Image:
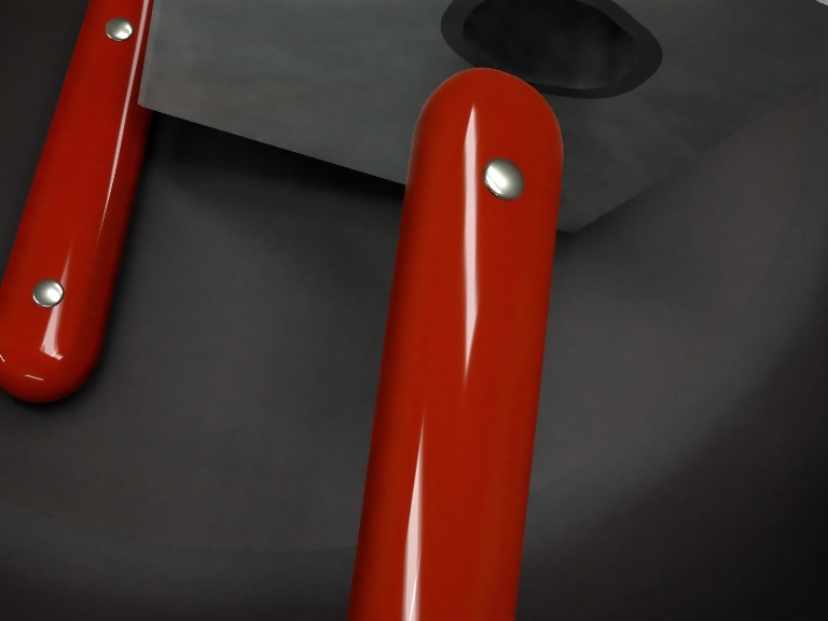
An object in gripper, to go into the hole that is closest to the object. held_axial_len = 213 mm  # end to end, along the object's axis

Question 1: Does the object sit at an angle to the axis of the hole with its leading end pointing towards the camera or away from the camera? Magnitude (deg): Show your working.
If it were straight, the object would be seen about 57° from end-on
It's seen about 52° from end-on
Its back end leans 57 - 52 = 5° towards the camera, so its leading end points away from the camera
Final answer: away, 5 degrees
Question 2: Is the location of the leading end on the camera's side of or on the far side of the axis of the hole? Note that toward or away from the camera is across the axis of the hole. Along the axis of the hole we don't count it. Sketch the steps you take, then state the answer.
Leading end at [497, 79], hole at [551, 44]
Gap along the axis ≈ 10.2 mm
Pushed straight in, it lands at [505, 7]
Its miss has a component of 33.4 px towards the camera
Scale that way ≈ 5.03 px/mm
Offset = 33.4 / 5.03 = 6.6 mm
Final answer: camera's side
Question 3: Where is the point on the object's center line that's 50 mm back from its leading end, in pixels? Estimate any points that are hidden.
[446, 500]
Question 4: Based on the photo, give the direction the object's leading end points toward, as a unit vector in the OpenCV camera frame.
[0.13, -0.91, 0.38]
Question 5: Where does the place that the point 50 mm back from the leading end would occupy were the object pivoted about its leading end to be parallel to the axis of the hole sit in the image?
[446, 506]
